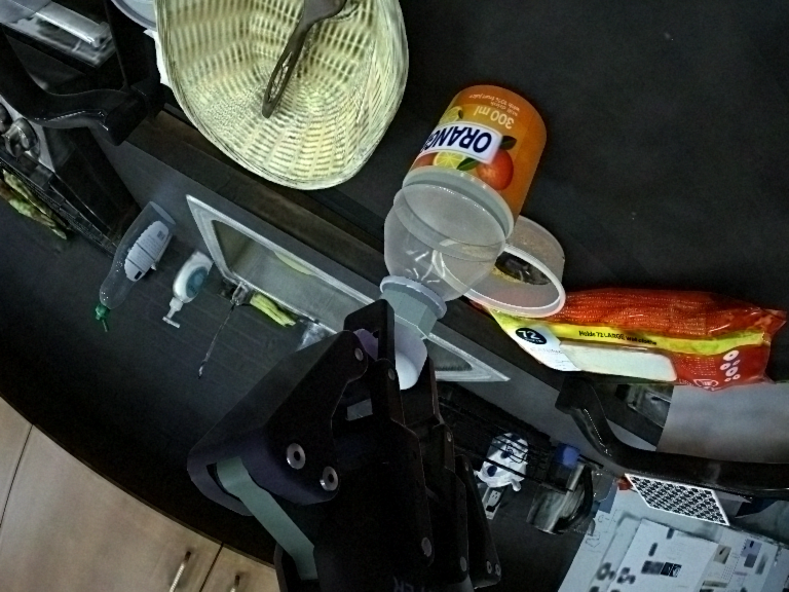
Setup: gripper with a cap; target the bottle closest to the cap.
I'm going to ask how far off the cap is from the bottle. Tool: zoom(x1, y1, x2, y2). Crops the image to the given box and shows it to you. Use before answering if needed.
zoom(330, 270, 470, 410)
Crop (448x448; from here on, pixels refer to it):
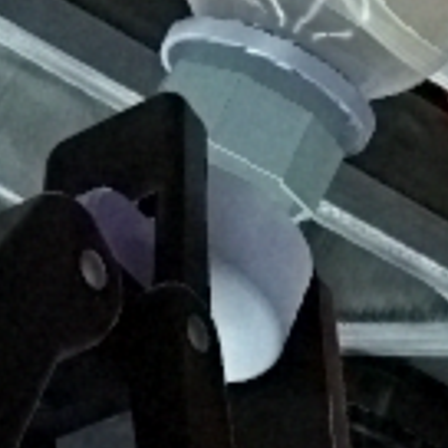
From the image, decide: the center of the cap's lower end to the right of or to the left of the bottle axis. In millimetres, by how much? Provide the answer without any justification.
0.4 mm right
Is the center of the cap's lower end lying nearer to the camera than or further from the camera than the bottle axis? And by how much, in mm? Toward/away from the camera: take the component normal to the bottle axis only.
0.1 mm further
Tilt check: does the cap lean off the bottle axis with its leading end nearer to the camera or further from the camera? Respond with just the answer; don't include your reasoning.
Further
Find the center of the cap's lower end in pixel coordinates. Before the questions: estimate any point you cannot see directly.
(196, 236)
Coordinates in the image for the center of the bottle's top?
(221, 177)
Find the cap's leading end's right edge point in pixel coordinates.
(306, 287)
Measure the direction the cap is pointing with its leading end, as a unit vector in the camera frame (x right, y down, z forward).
[0.35, -0.68, 0.65]
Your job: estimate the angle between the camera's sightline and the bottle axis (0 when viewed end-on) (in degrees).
76
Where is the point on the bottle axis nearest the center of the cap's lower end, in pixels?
(193, 234)
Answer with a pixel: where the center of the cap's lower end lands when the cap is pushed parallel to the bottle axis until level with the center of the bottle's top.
(224, 178)
